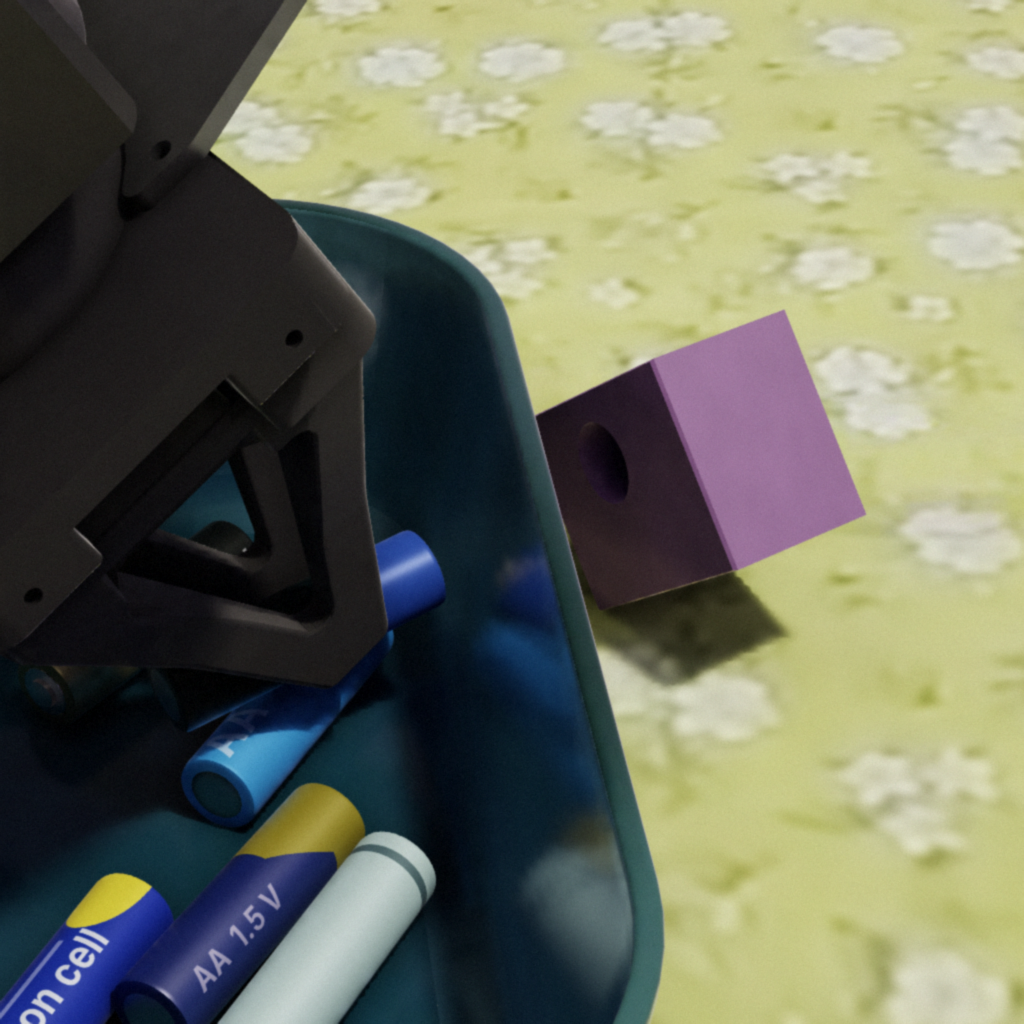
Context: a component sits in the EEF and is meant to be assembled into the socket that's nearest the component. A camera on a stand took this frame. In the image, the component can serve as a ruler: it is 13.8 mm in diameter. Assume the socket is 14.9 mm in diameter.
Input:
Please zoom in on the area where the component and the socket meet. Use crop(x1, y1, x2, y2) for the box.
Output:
crop(320, 300, 780, 760)
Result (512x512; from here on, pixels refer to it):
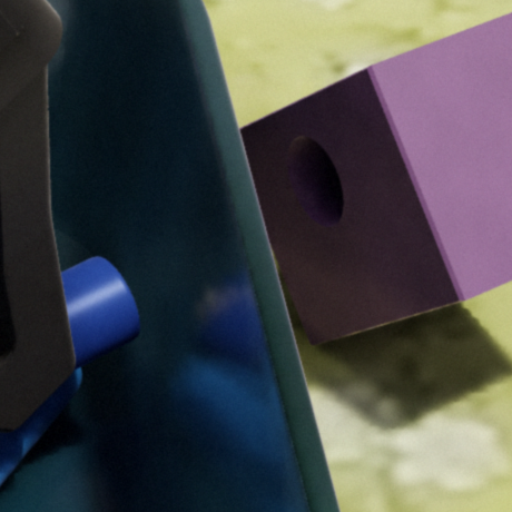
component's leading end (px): x=124, y=292
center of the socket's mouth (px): x=315, y=181
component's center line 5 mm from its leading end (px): x=96, y=306
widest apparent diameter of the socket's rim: 96 px
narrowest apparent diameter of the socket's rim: 47 px
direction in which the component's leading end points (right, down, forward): [0.83, -0.41, 0.39]
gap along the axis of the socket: 38.4 mm
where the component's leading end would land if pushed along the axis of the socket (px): x=332, y=209

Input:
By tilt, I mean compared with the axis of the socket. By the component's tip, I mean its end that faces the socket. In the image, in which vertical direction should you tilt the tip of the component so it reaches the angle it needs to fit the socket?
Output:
Down

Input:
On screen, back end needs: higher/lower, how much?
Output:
Higher, 4°

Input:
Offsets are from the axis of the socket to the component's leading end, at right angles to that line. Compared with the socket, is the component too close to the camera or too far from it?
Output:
Too close

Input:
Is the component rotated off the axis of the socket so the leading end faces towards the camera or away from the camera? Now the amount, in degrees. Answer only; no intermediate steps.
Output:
towards, 4 deg

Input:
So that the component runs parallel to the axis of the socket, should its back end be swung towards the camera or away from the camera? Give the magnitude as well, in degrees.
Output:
towards, 4 deg
